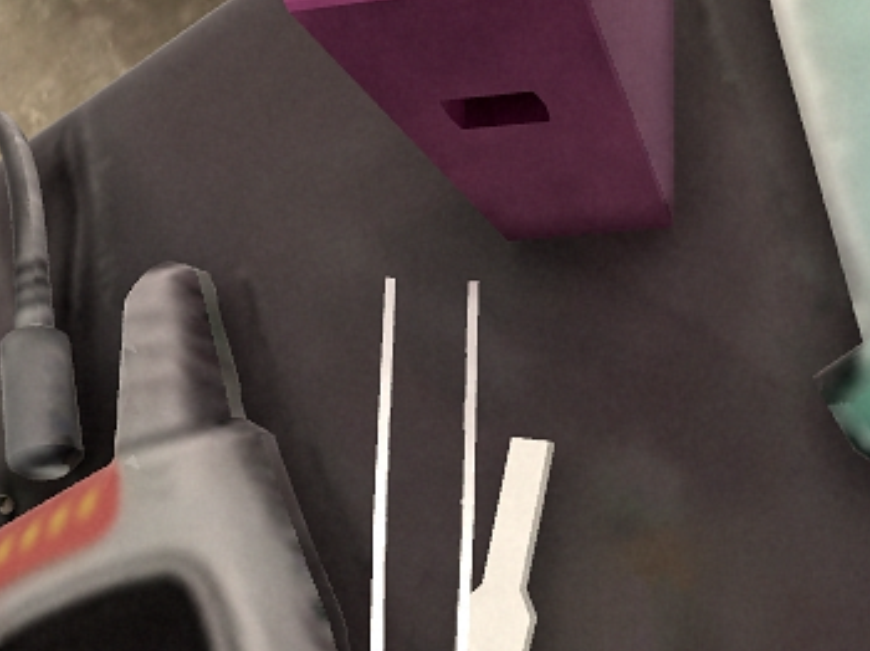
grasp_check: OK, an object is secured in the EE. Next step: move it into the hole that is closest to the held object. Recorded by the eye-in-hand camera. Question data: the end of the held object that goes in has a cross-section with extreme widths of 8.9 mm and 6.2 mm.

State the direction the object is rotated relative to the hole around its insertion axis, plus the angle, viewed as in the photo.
clockwise, 20°
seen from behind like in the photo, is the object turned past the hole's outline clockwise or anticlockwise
clockwise
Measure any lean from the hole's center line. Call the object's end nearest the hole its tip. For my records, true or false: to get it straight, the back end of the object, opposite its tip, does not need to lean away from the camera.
False
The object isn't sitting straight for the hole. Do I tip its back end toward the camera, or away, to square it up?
Away
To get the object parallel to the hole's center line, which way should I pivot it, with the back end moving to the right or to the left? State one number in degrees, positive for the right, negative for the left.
-1
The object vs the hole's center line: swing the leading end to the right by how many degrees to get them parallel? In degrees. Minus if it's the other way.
1
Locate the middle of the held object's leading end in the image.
x=432, y=282
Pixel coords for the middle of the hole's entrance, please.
x=496, y=111
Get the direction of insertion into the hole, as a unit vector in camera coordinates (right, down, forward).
[0.03, -0.99, 0.16]
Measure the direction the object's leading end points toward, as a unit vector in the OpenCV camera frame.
[0.01, -0.92, 0.38]
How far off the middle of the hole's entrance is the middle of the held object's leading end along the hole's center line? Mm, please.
17.6 mm
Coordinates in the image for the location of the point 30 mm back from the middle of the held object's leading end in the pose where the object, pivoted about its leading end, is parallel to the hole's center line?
x=420, y=598
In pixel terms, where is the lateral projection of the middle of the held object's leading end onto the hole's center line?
x=492, y=283
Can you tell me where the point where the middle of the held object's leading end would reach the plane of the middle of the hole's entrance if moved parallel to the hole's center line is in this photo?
x=438, y=110
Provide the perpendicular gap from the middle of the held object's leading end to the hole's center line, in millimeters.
5.8 mm
